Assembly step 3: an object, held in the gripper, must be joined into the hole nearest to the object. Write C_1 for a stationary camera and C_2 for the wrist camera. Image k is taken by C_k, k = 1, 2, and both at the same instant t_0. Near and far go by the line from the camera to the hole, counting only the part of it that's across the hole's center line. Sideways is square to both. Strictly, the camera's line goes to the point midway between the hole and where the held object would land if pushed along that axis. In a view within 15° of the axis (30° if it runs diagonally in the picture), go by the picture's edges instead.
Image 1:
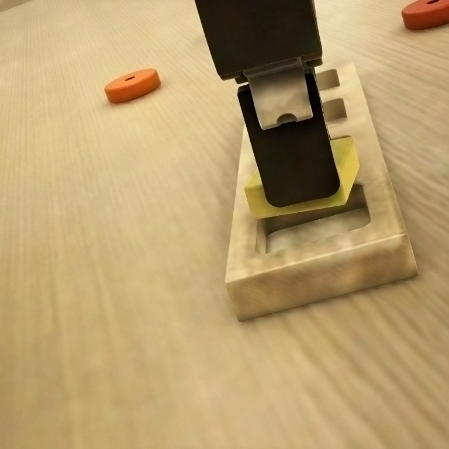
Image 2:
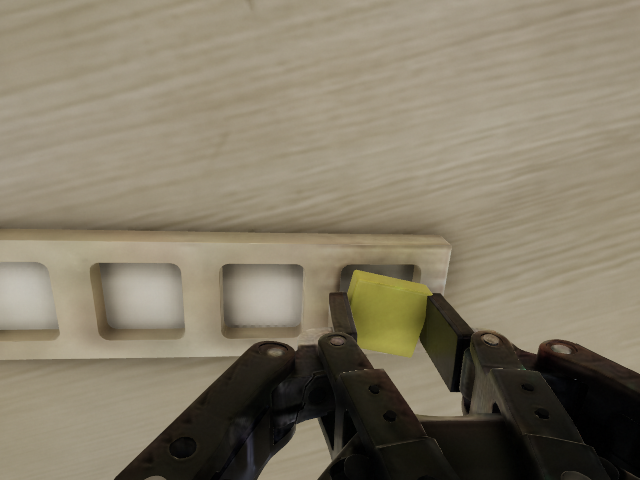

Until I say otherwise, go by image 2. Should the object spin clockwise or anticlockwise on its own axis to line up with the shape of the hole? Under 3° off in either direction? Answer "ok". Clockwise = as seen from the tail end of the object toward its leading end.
Anticlockwise
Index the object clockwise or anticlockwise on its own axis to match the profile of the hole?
Anticlockwise
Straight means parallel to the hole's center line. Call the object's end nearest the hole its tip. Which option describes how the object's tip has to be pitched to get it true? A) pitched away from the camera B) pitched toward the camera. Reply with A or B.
B
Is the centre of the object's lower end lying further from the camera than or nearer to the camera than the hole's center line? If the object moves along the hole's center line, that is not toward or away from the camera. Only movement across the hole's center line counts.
Nearer
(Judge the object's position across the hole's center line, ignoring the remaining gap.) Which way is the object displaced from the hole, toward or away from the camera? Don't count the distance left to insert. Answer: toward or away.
toward
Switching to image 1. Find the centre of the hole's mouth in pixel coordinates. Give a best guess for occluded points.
[311, 216]
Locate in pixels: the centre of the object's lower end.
[308, 193]
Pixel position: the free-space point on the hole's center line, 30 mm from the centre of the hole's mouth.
[283, 130]
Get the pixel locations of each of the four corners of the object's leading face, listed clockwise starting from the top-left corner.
[274, 182], [360, 167], [346, 205], [252, 221]
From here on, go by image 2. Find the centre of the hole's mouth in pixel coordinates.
[378, 302]
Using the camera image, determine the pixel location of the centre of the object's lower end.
[380, 307]
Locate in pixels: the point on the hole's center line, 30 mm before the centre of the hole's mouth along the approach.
[396, 340]
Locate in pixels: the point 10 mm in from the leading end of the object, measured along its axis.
[385, 319]
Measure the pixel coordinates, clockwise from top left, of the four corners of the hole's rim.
[341, 264], [422, 264], [412, 336], [335, 337]
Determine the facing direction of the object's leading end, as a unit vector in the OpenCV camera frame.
[-0.06, -0.30, 0.95]
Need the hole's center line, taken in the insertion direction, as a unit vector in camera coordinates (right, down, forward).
[-0.10, -0.34, 0.94]
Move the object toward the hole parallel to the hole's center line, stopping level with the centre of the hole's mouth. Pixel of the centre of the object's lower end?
[376, 299]
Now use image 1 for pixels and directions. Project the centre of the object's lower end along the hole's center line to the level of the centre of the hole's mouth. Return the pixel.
[314, 214]
